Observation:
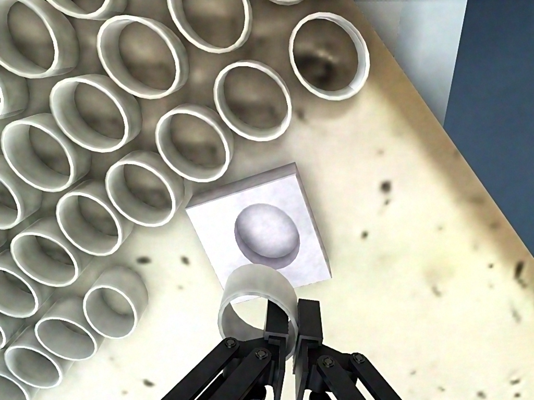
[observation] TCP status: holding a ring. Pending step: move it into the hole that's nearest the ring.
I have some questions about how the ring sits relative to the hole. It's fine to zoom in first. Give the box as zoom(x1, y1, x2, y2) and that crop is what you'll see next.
zoom(170, 140, 400, 370)
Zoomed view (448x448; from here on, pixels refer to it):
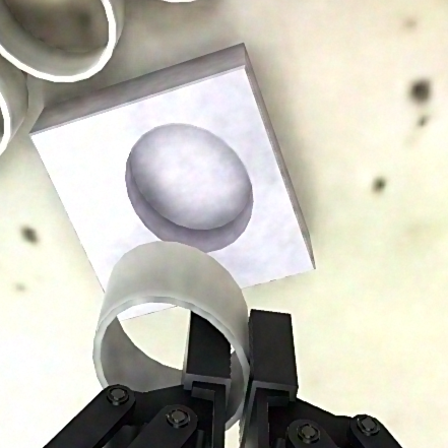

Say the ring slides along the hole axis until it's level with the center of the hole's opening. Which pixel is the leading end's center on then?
(186, 228)

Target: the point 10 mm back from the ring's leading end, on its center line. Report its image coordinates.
(175, 343)

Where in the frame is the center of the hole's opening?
(189, 190)

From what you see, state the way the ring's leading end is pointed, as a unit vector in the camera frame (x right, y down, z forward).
[0.04, -0.39, 0.92]

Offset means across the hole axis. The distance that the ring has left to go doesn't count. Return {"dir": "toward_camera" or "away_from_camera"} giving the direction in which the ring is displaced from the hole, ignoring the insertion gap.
{"dir": "away_from_camera"}

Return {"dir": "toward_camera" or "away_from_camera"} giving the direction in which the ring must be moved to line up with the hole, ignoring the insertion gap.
{"dir": "toward_camera"}

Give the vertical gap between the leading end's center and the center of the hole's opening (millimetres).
32.0

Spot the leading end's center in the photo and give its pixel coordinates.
(178, 310)
